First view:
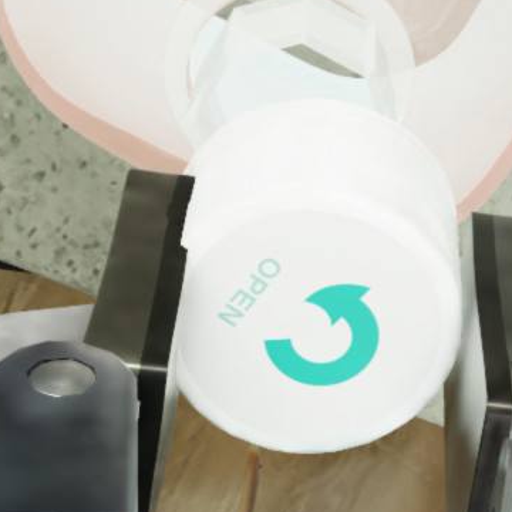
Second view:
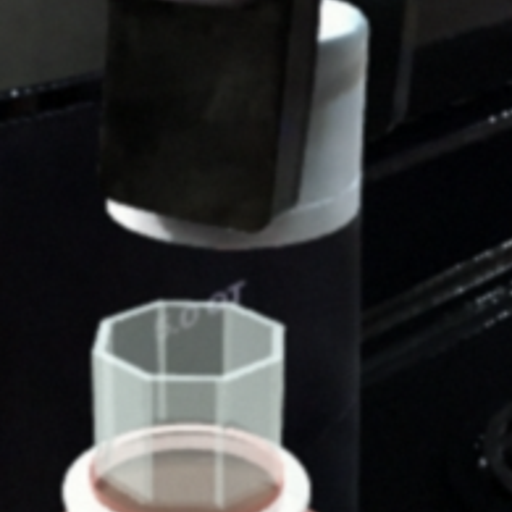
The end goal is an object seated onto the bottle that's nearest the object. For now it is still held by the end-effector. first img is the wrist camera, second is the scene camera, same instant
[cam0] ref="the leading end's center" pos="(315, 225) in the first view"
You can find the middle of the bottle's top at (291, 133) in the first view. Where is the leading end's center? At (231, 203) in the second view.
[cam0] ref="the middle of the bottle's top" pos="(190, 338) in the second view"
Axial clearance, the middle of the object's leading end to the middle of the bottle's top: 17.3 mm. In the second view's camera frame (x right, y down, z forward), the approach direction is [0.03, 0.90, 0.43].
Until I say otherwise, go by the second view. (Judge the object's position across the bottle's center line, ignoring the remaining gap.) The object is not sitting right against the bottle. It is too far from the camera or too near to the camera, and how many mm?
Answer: Too far from the camera, by 1.9 mm.

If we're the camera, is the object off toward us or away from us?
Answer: away from us

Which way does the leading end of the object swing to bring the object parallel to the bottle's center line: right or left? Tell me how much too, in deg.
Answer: right, 1 degree
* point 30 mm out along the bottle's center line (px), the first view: (278, 240)
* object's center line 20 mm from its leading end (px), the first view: (309, 312)
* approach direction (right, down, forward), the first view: [-0.06, -0.34, 0.94]
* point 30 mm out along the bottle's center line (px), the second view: (191, 106)
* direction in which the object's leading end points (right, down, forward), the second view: [0.02, 0.90, 0.44]
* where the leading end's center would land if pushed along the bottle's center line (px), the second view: (229, 332)
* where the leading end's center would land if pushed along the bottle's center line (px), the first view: (320, 165)

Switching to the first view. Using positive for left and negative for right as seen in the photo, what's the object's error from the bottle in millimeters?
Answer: -3.7 mm
